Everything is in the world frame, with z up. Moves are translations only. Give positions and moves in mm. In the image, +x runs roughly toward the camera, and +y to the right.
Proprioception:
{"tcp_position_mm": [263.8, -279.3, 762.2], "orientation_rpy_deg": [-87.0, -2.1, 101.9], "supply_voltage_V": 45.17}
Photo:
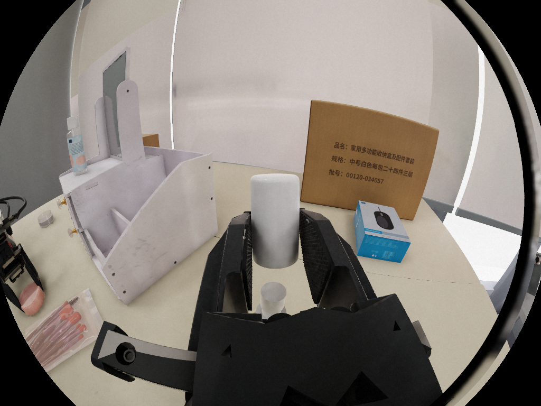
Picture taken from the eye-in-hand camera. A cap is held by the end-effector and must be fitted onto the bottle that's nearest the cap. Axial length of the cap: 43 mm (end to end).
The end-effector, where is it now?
[263.8, -279.3, 762.2]
